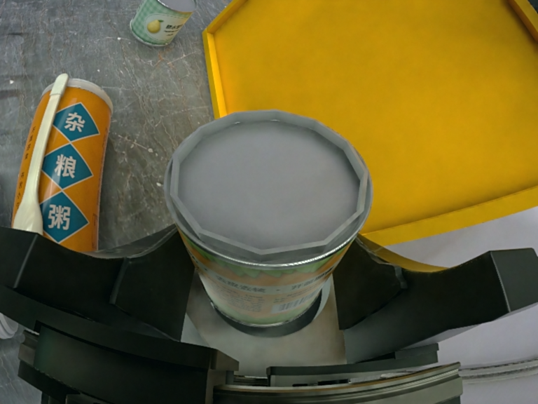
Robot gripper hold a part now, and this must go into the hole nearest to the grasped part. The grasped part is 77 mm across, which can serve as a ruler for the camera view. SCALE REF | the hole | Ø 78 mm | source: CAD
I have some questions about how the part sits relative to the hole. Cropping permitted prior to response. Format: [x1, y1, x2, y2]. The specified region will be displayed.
[120, 144, 380, 404]
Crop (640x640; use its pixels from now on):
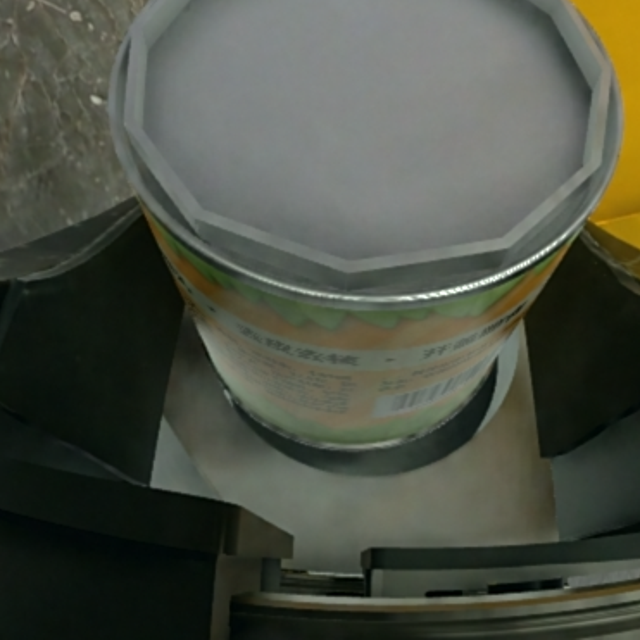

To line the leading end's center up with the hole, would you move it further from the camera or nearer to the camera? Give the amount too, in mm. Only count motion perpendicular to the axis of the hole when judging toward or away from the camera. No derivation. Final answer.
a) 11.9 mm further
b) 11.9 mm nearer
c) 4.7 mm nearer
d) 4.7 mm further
c

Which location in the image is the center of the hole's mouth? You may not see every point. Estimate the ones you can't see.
(366, 322)

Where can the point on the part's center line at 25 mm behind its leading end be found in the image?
(355, 251)

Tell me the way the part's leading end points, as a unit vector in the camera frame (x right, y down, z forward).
[-0.05, 0.62, 0.78]

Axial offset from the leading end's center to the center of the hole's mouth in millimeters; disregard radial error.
2.8 mm

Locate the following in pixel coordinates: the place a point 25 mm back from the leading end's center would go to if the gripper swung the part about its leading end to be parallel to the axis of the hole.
(355, 251)

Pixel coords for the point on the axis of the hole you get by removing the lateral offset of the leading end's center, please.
(366, 318)

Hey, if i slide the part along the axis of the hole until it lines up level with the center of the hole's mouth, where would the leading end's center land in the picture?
(351, 303)
